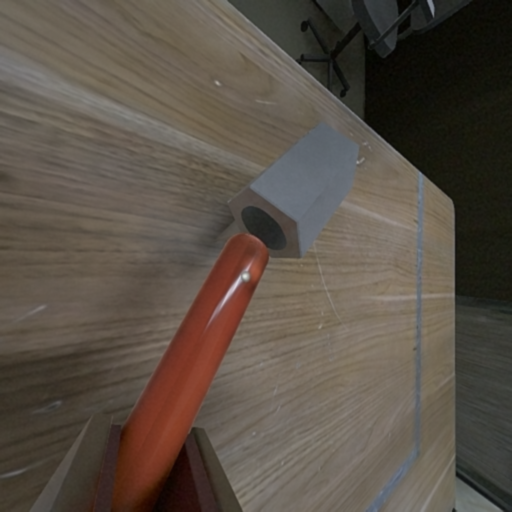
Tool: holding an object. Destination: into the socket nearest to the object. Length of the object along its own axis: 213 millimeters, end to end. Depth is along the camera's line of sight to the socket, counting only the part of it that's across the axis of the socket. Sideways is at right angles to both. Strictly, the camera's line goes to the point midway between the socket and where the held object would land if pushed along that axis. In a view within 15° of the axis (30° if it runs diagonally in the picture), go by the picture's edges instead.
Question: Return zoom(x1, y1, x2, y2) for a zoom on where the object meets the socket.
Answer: zoom(90, 170, 350, 430)
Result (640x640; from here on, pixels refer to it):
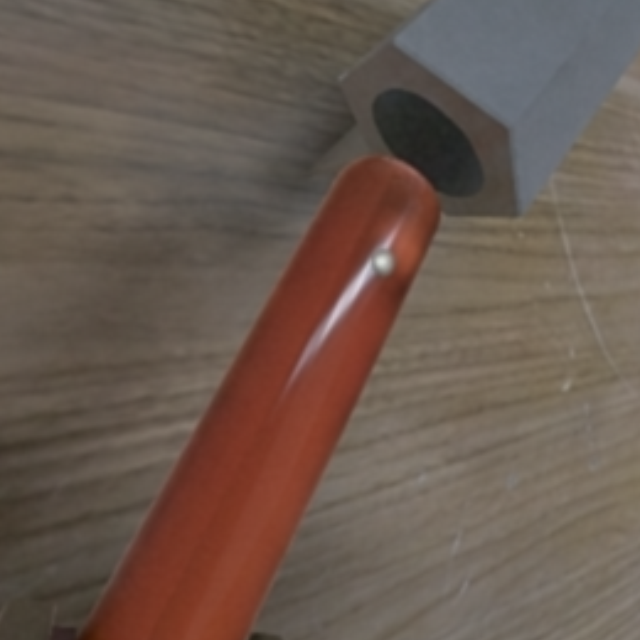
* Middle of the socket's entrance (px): (425, 147)
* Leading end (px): (404, 170)
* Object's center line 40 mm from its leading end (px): (241, 490)
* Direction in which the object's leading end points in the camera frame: [0.40, -0.83, 0.38]
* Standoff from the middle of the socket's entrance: 6.2 mm
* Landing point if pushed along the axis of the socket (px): (431, 140)
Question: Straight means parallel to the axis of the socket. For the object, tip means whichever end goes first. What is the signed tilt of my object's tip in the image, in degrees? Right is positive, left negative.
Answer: -14°
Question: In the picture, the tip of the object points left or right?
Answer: left
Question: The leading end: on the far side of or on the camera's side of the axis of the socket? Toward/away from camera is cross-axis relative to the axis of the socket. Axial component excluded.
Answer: Camera's side
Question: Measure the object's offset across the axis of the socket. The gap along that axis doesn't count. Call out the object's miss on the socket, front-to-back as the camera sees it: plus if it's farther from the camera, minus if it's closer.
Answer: -2.5 mm
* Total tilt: 14°
